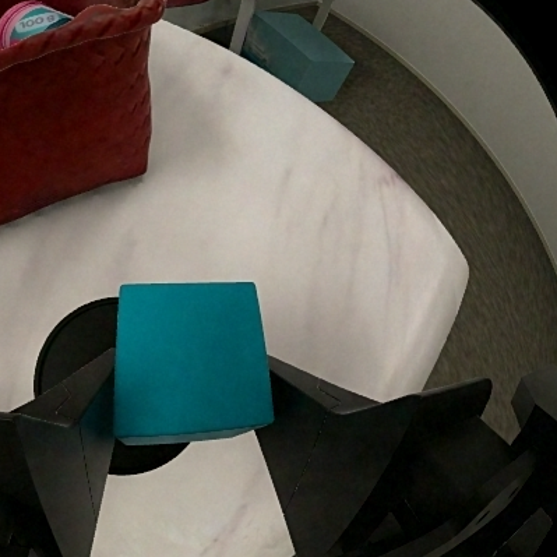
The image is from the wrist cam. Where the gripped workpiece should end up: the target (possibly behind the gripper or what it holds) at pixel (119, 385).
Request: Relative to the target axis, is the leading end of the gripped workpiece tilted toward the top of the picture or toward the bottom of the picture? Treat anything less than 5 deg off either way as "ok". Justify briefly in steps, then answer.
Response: Leading end at x=179, y=387
30 mm back along its center line: x=192, y=362
If it were straight, that would be at x=191, y=390
The difference has a component of 28.4 px toward the top of the picture
At about 3.5 px/mm, that's 28.4 / 3.5 = 8.1 mm
Its tail end leans asin(8.1 / 30) = 16° that way, so its leading end points toward the bottom of the picture
Answer: down

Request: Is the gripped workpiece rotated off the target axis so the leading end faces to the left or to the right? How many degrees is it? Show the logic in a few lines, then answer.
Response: Leading end at x=179, y=387
30 mm back along its center line: x=192, y=362
If it were straight, that would be at x=191, y=390
The difference has a component of 1.5 px to the right
At about 3.49 px/mm, that's 1.5 / 3.49 = 0.4 mm
Its tail end leans asin(0.4 / 30) = 1° that way, so its leading end points to the left
Answer: left, 1 deg
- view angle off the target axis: 5 deg

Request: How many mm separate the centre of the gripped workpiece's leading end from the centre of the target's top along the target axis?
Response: Hard to tell from nearly end-on: probably 31 to 47 mm. A look from the side would settle it.
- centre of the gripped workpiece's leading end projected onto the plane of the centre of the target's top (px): x=172, y=384
